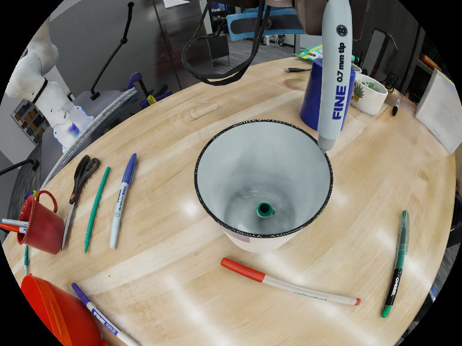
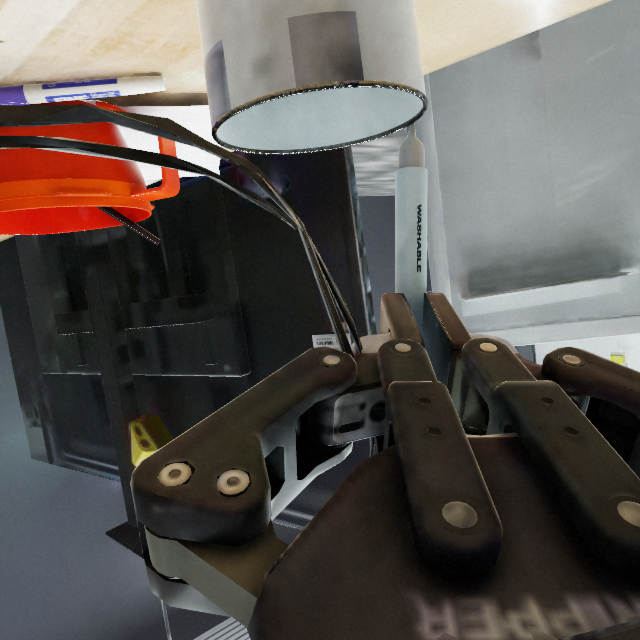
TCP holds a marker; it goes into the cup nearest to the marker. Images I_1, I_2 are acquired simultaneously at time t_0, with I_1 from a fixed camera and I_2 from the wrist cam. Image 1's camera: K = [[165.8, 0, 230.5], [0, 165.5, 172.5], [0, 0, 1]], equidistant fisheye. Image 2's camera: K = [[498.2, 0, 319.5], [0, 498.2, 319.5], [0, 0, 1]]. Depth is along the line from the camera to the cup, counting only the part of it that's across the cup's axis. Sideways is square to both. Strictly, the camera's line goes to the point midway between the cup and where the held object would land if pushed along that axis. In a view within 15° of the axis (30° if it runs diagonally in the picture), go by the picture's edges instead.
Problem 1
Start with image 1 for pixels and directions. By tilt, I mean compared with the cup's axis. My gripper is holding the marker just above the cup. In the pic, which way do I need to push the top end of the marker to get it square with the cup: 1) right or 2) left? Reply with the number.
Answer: 1
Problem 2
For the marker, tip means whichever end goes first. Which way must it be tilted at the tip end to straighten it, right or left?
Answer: left
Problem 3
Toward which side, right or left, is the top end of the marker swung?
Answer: left
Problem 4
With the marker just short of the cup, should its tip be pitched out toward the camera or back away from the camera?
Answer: Back away from the camera
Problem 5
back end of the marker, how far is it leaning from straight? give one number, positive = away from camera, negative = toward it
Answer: +2°
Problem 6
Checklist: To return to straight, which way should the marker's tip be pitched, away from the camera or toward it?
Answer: The tip should be pitched 2° away from the camera.
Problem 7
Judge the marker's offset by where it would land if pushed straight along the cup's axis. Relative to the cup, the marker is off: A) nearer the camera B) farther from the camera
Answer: B
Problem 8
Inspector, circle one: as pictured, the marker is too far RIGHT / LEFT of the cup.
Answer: Right
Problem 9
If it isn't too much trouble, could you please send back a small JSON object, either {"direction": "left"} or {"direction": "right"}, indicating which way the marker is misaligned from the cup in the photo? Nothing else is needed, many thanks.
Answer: {"direction": "right"}
